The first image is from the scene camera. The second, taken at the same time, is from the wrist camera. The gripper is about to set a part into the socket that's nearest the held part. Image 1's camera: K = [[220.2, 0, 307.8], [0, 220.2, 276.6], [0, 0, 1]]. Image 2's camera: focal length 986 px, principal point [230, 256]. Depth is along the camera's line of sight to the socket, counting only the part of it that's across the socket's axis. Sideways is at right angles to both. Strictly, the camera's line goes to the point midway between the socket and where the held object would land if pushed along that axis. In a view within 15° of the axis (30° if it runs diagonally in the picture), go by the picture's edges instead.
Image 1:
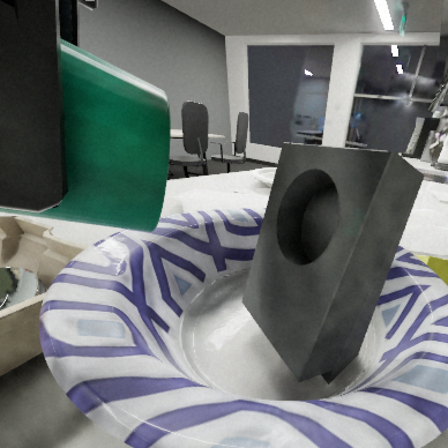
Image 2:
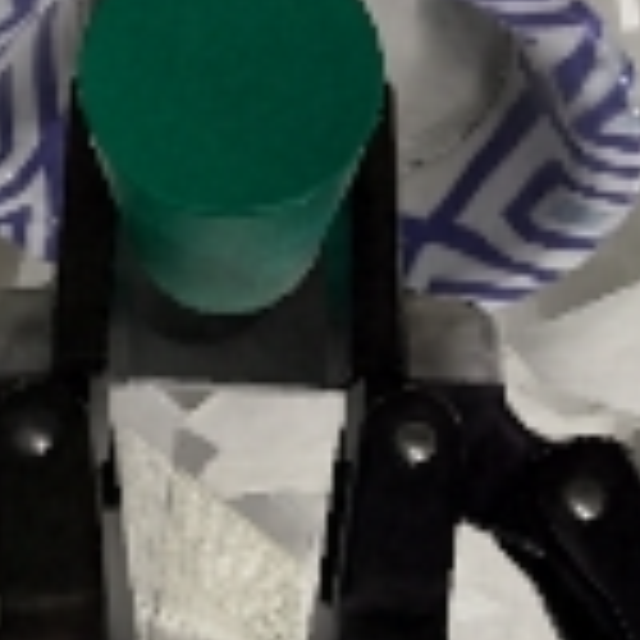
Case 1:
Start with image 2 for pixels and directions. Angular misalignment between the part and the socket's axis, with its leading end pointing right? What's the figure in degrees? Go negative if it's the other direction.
+1
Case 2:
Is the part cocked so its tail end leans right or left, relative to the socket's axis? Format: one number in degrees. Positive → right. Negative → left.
-1
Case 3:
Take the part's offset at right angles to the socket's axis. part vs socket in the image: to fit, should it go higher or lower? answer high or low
high
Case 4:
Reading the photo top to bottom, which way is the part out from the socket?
Toward the bottom
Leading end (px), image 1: [157, 167]
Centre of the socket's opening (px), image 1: [302, 218]
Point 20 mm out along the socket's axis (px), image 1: [249, 204]
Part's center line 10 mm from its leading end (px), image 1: [97, 149]
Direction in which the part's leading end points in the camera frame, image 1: [0.74, 0.03, 0.68]
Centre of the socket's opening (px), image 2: [199, 262]
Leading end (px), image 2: [225, 219]
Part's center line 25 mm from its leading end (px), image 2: [229, 171]
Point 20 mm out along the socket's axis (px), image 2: [200, 238]
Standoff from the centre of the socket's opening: 42 mm
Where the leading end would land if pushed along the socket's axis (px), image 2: [218, 274]
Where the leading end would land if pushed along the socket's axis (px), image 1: [298, 209]
